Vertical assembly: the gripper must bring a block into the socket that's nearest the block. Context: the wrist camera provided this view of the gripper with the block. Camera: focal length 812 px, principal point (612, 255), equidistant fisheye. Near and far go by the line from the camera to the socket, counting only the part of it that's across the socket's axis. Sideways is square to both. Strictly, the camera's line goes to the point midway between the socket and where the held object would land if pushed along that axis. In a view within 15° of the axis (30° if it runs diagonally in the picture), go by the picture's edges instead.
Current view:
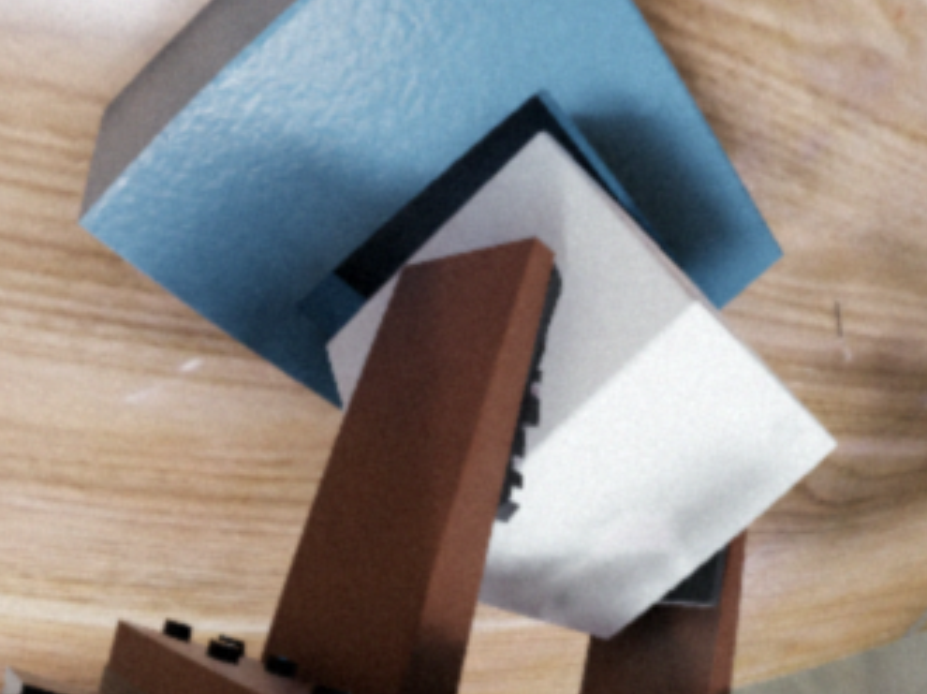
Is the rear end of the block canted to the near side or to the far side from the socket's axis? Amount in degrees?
near side, 1 degree
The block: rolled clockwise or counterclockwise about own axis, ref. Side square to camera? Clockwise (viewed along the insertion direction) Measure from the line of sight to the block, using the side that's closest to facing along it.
counterclockwise
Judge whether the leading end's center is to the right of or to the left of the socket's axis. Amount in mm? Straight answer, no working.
right, 0.1 mm
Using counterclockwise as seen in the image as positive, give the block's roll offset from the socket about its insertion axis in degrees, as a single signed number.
5
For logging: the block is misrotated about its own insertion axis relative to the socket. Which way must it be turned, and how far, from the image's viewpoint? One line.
clockwise 5 degrees
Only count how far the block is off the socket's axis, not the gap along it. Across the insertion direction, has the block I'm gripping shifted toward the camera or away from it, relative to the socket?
It has shifted away from the camera.
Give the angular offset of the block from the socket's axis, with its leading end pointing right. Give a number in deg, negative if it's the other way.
0
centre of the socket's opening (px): (505, 286)
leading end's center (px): (520, 310)
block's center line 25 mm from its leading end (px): (573, 396)
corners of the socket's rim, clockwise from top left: (292, 307), (544, 85), (683, 267), (478, 439)
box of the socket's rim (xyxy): [292, 85, 683, 439]
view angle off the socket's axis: 41 degrees
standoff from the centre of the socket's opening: 3.3 mm
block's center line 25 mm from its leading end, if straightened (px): (574, 396)
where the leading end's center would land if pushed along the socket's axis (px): (514, 300)
